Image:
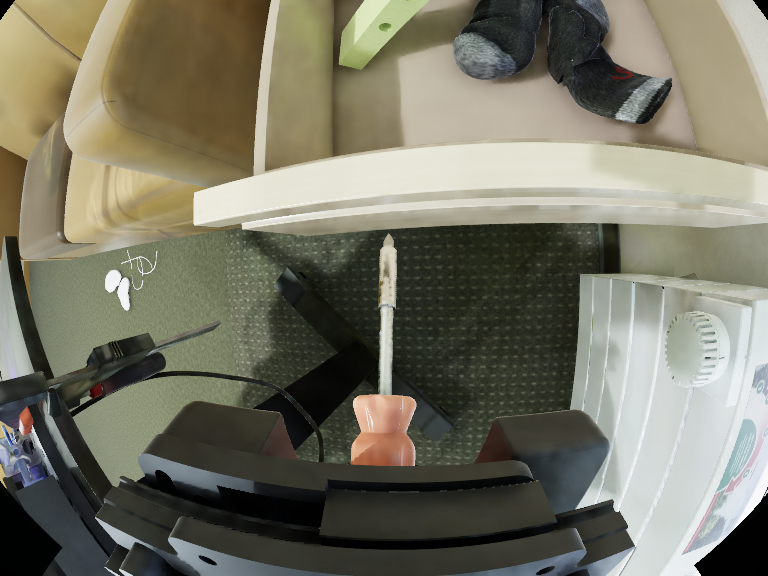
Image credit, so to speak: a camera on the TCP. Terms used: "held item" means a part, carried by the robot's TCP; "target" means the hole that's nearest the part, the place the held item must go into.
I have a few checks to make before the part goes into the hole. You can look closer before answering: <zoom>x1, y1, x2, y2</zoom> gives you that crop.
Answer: <zoom>210, 0, 580, 370</zoom>
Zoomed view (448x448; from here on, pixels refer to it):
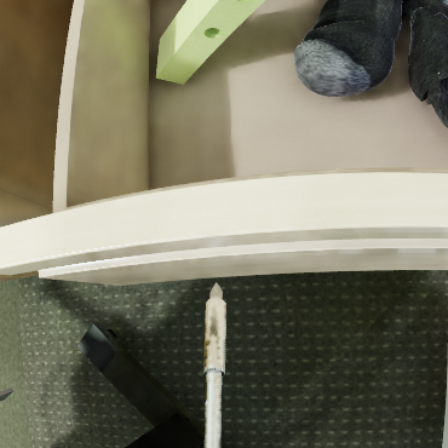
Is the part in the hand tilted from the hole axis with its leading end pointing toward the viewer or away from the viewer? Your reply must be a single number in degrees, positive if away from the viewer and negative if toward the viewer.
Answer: 29
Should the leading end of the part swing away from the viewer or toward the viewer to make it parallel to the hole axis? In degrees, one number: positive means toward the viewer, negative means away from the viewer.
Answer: 29
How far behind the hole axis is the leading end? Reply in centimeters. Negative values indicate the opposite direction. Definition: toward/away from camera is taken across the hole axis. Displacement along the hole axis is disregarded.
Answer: -0.04
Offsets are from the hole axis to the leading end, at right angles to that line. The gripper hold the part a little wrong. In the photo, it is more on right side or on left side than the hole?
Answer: Right side
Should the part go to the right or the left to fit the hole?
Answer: It should go to the left.
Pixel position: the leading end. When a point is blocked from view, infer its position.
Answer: (216, 283)
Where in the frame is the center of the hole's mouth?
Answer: (212, 33)
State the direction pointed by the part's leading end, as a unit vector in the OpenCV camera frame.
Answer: [0.03, -0.91, 0.41]
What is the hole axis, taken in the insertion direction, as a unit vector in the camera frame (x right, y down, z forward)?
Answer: [0.02, -1.00, -0.10]
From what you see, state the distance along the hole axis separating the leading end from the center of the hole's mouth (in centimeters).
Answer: 14.99
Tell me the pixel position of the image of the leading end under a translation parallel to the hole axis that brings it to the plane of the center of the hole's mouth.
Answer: (221, 32)
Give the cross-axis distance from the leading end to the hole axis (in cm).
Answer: 0.51
